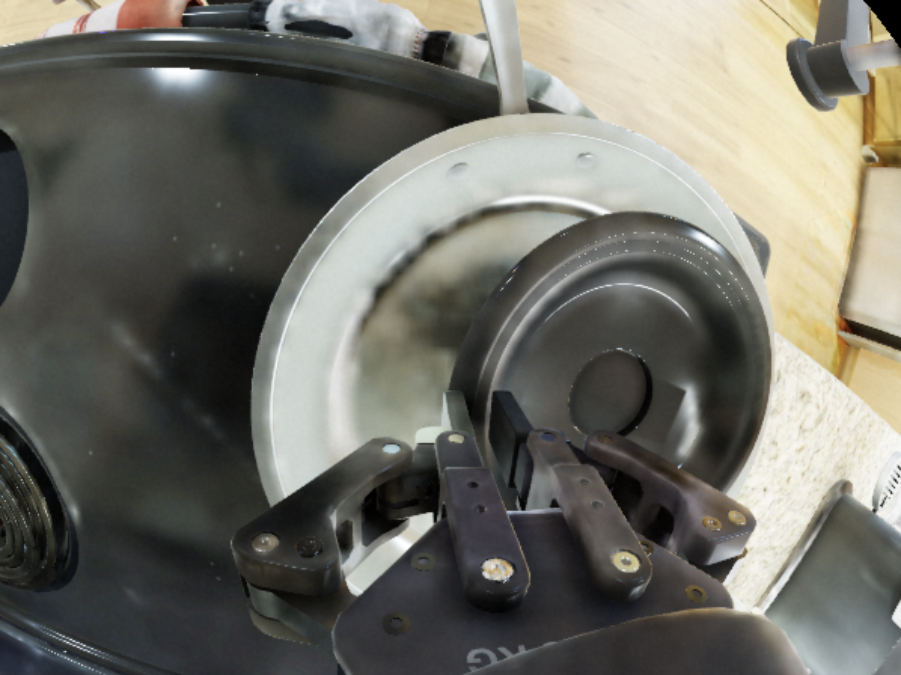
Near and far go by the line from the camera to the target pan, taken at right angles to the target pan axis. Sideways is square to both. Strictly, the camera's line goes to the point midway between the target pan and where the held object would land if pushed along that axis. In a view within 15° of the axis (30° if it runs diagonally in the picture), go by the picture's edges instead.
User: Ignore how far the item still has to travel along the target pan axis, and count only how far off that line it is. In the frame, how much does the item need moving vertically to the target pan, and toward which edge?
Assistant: 24 mm, toward the bottom edge

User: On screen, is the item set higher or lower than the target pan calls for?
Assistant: higher

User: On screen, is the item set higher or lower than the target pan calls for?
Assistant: higher

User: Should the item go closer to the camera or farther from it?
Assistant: Closer

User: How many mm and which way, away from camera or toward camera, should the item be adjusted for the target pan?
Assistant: 6 mm toward the camera.
